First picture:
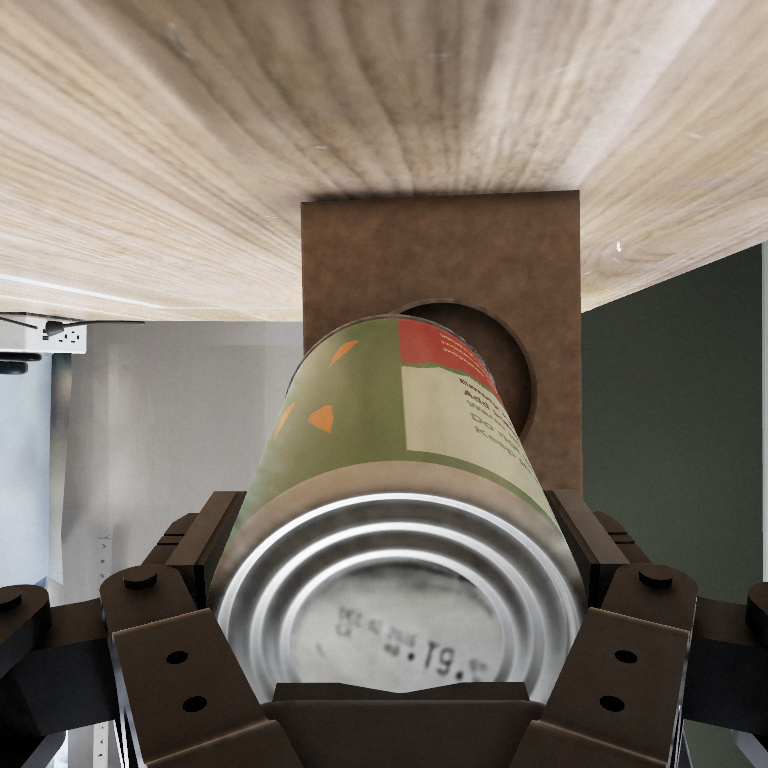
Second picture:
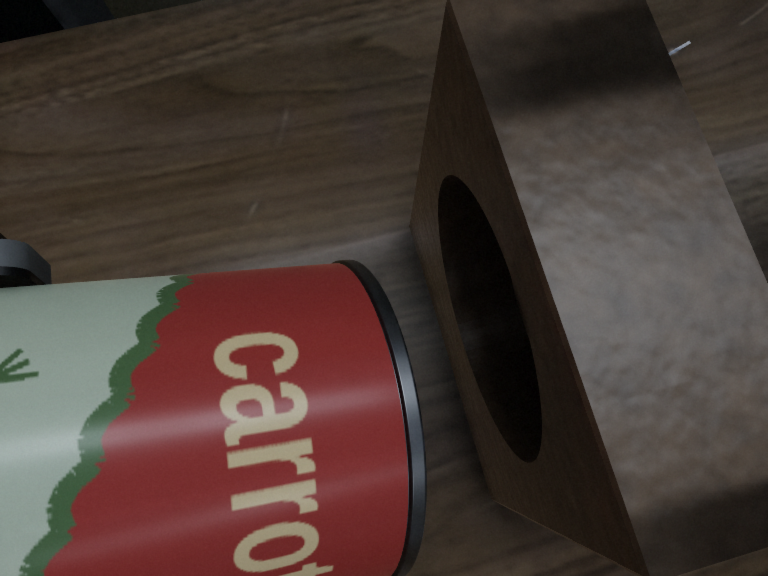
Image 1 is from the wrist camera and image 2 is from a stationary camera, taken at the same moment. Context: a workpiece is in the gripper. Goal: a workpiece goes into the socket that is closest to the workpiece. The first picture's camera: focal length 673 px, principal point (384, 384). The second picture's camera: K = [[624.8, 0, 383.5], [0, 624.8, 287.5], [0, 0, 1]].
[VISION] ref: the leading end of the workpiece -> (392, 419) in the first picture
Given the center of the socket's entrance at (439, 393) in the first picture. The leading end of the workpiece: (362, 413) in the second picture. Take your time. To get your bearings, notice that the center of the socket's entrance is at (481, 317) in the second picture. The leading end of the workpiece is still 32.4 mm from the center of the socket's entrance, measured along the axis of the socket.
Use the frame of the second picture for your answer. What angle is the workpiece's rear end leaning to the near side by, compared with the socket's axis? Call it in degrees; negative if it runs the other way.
17
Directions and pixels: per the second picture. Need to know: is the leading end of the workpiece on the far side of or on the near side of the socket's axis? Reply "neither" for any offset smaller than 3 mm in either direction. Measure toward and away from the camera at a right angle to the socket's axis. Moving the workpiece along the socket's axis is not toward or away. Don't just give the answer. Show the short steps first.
Leading end at (362, 413), socket at (481, 317)
Gap along the axis ≈ 32.4 mm
Pushed straight in, it lands at (506, 373)
Its miss has a component of 7.4 px to the near side
Scale that way ≈ 0.98 px/mm
Offset = 7.4 / 0.98 = 7.6 mm
Answer: near side
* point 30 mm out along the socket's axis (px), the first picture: (437, 397)
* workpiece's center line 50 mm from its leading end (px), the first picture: (394, 499)
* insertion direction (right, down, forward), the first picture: [0.11, -0.03, 0.99]
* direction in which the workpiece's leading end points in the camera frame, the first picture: [0.00, -0.33, 0.94]
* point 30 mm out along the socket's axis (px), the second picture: (357, 351)
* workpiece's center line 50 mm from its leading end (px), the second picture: (108, 455)
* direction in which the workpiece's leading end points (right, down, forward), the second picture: [0.93, -0.08, 0.35]
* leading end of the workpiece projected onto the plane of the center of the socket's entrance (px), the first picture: (400, 412)
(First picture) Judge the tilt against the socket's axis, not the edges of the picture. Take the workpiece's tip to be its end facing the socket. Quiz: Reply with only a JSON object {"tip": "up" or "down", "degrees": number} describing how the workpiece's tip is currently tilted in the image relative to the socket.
{"tip": "up", "degrees": 18}
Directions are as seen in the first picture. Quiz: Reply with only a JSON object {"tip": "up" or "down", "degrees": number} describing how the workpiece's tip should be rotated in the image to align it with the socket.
{"tip": "down", "degrees": 18}
